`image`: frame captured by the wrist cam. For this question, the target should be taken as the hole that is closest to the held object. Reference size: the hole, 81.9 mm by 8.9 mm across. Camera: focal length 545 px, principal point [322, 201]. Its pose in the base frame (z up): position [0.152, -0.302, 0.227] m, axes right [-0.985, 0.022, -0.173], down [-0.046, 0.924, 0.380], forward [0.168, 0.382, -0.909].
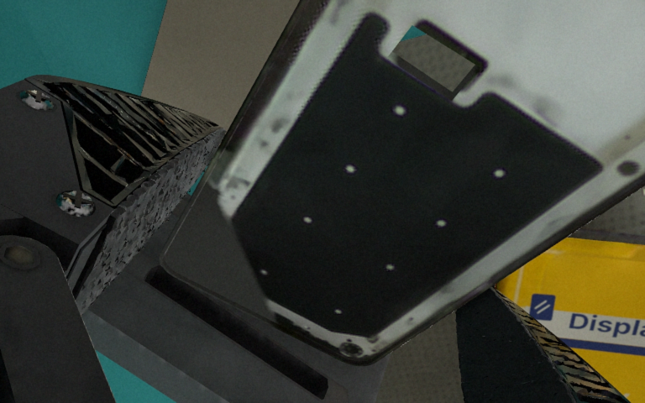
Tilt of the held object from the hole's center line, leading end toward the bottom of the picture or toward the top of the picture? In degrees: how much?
Down, 1.2°

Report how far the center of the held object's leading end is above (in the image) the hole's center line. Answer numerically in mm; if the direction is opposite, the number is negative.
-8.5

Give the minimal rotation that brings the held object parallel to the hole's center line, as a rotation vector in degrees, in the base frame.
[-1, 1, 0]

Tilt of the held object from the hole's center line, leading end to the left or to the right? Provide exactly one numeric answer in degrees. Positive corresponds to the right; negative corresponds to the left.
-0.5

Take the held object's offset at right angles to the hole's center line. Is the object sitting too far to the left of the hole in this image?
Yes

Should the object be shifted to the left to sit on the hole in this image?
No

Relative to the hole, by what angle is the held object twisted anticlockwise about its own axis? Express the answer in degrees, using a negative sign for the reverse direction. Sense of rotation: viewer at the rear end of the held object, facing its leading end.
8.5

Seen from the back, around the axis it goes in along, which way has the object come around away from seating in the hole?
Counterclockwise

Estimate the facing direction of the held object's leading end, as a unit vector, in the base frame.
[0.56, 0.76, -0.32]
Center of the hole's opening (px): [239, 332]
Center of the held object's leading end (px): [263, 316]
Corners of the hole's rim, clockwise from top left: [155, 262], [330, 381], [323, 400], [142, 279]
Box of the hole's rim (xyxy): [142, 262, 330, 400]
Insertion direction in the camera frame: [-0.47, 0.54, 0.70]
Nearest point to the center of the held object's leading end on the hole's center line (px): [275, 295]
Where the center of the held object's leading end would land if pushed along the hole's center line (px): [228, 351]
